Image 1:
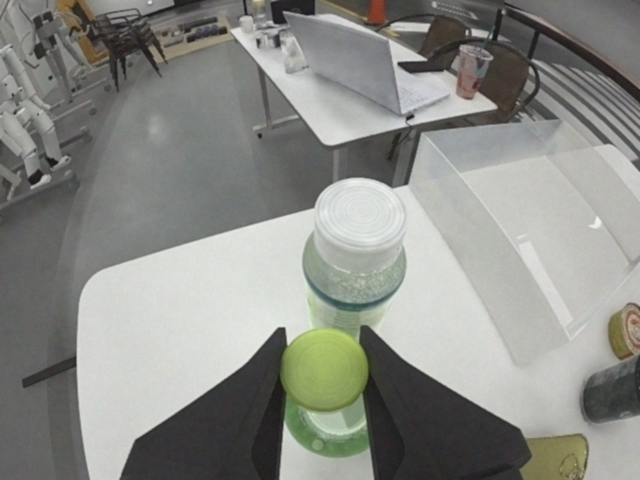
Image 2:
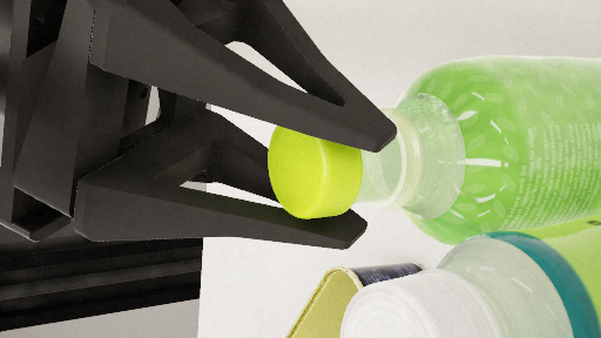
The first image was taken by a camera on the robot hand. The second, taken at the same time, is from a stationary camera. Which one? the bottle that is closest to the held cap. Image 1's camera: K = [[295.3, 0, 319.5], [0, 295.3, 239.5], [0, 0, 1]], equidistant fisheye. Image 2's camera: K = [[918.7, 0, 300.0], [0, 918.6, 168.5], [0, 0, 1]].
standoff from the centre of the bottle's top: 14.7 mm
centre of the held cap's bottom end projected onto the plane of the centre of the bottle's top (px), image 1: (324, 379)
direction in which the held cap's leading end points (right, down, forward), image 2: [0.82, -0.09, 0.57]
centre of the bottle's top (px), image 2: (347, 161)
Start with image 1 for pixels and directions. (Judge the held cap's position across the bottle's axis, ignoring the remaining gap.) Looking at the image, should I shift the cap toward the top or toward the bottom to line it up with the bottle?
Shift it toward the bottom of the image.
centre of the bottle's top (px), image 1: (340, 400)
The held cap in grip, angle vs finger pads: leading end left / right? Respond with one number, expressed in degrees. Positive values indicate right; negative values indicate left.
0.8
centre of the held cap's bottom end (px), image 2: (329, 162)
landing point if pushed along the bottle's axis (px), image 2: (370, 159)
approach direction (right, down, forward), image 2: [0.83, -0.07, 0.55]
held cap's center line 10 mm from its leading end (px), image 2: (300, 165)
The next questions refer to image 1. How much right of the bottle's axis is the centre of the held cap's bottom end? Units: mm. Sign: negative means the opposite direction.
-6.5
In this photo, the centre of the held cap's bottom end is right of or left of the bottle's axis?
left
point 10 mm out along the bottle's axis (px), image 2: (320, 163)
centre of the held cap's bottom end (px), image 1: (324, 374)
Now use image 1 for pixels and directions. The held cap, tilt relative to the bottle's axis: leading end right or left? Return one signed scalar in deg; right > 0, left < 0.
-0.1
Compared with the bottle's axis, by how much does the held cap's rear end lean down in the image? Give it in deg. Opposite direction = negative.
-2.1
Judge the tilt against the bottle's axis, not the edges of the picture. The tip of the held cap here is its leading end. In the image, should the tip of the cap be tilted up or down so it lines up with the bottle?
up
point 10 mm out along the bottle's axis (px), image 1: (342, 398)
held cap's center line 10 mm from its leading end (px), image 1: (324, 368)
